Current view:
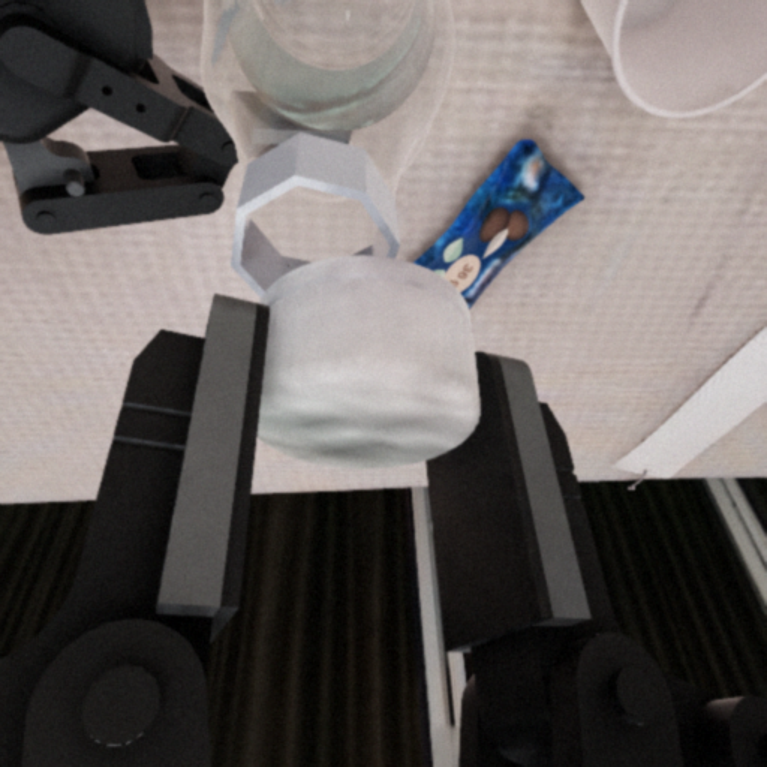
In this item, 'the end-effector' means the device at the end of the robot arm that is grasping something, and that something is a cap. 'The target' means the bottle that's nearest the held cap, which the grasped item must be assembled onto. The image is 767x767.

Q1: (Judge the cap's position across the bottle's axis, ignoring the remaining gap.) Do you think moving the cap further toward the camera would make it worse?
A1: No
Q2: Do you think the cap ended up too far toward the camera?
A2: No
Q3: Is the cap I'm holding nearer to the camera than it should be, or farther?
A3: It's farther than it should be.
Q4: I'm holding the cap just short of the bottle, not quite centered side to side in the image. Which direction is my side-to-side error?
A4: Rightward.
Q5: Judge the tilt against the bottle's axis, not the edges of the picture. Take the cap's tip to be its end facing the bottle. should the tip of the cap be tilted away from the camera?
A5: yes
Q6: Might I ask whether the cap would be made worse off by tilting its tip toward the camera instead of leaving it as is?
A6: Yes
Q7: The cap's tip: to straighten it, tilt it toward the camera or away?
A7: Away, by 13°.
